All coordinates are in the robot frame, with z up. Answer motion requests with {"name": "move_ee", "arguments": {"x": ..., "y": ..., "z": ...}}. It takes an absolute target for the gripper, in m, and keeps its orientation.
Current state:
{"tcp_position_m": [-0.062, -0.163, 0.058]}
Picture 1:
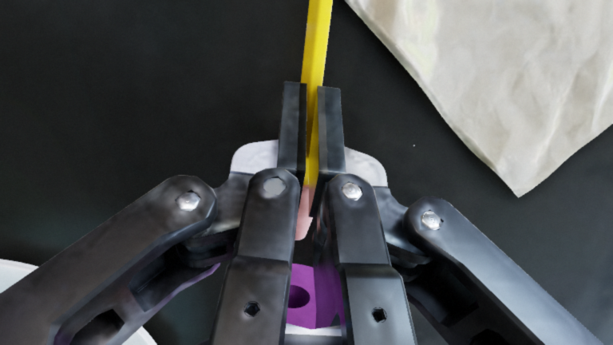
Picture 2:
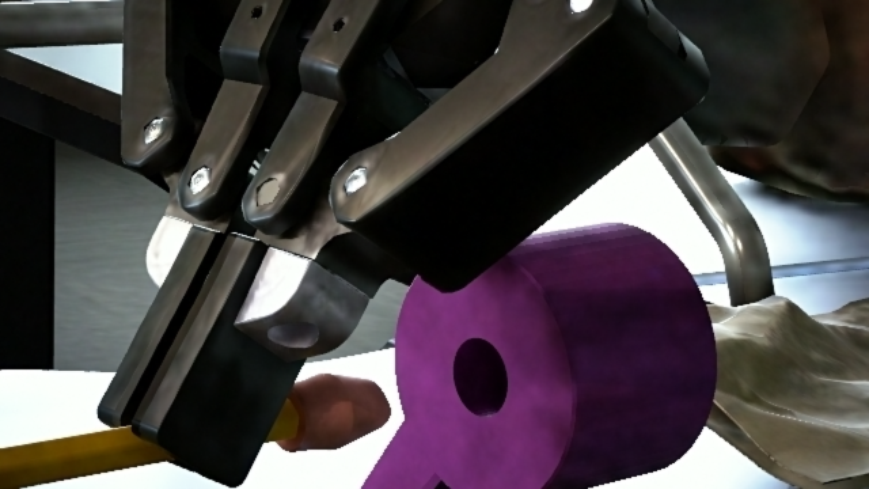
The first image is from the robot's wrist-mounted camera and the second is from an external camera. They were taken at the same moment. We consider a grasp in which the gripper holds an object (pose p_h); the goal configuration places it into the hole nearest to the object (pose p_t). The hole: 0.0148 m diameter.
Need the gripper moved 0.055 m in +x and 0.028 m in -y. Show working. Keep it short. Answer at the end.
Now at [-0.062, -0.163, 0.058]
Move by [0.055, -0.028, 0.000]
x: -0.062 + 0.055 = -0.007
y: -0.163 - 0.028 = -0.191
z: 0.058 + 0.000 = 0.058
Final answer: {"name": "move_ee", "arguments": {"x": -0.007, "y": -0.191, "z": 0.058}}
